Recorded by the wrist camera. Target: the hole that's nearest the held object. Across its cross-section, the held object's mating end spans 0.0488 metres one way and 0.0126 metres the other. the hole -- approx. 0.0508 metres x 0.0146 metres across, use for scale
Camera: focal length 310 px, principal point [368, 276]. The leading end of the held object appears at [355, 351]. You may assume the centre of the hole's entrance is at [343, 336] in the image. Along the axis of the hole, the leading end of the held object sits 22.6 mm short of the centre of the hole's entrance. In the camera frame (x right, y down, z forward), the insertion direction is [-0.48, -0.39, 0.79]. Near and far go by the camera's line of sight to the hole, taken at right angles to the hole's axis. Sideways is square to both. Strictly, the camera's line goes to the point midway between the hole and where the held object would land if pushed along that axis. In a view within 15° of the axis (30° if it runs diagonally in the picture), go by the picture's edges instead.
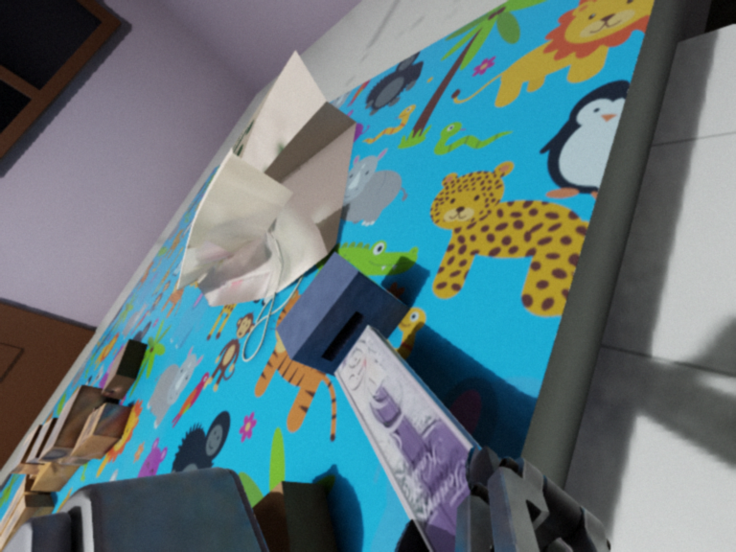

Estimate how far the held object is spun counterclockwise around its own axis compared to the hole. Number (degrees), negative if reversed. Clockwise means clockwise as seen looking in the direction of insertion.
3
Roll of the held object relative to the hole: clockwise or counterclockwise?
counterclockwise
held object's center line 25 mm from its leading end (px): [368, 369]
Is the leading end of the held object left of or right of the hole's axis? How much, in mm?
0.6 mm right
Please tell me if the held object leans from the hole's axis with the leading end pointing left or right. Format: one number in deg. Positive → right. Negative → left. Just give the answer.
2
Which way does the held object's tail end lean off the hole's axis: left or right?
left
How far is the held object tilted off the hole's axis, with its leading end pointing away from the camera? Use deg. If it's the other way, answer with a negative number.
5
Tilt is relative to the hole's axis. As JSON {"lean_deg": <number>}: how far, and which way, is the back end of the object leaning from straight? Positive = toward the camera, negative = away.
{"lean_deg": 5}
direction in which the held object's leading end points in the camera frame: [-0.41, -0.35, 0.84]
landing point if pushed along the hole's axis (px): [344, 336]
